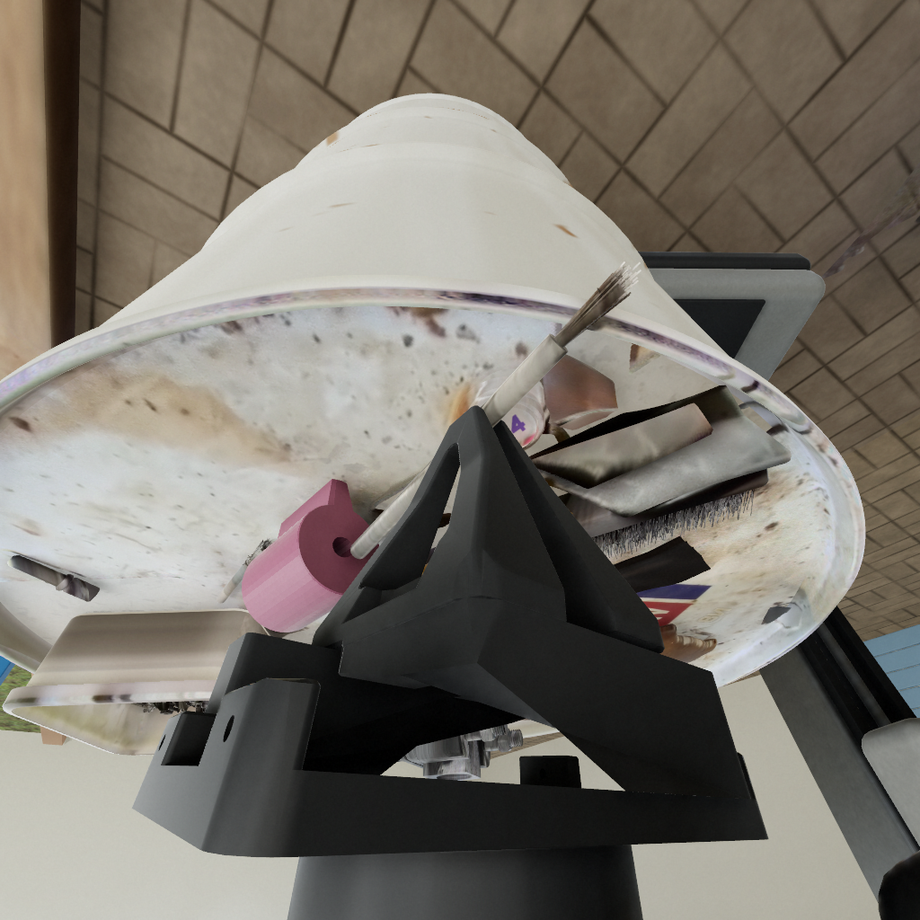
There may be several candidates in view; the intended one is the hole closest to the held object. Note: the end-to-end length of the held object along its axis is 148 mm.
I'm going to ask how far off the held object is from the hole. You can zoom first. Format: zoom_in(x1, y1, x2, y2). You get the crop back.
zoom_in(300, 490, 400, 590)
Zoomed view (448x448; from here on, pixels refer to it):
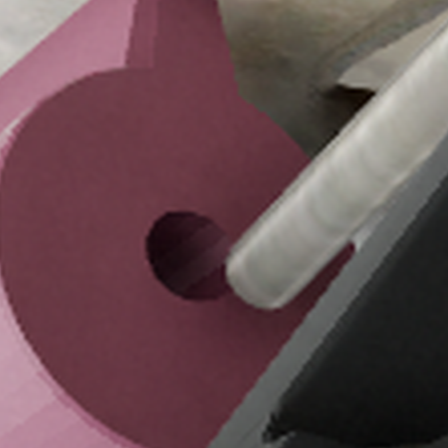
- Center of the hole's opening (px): (192, 255)
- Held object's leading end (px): (254, 280)
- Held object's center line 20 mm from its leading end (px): (366, 171)
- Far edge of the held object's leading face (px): (278, 263)
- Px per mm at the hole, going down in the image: 10.5
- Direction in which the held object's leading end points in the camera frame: [-0.63, 0.61, 0.48]
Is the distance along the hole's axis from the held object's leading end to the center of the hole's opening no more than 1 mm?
Yes
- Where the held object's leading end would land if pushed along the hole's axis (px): (250, 283)
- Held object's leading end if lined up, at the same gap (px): (196, 253)
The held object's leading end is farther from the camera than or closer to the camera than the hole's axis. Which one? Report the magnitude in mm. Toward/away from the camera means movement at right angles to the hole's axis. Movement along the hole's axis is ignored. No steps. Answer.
3.9 mm farther
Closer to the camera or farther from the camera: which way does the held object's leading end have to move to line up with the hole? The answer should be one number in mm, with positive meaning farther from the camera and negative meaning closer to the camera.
-3.9
